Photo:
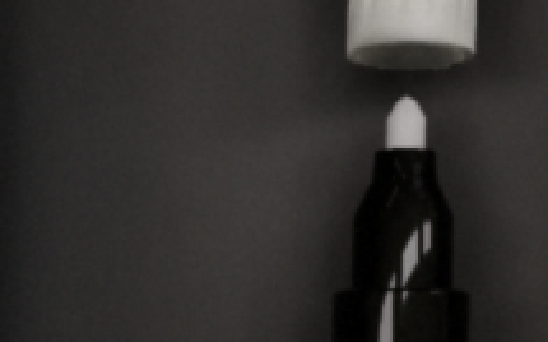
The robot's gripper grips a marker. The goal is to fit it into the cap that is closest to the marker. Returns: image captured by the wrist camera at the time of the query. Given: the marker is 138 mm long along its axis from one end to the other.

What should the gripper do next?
It's lined up and straight, so slide it straight in.
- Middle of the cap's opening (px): (409, 58)
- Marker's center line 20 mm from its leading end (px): (401, 282)
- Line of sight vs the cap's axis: 78°
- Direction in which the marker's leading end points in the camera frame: [0.01, -0.99, -0.10]
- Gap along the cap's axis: 3.7 mm
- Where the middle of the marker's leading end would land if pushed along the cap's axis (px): (408, 61)
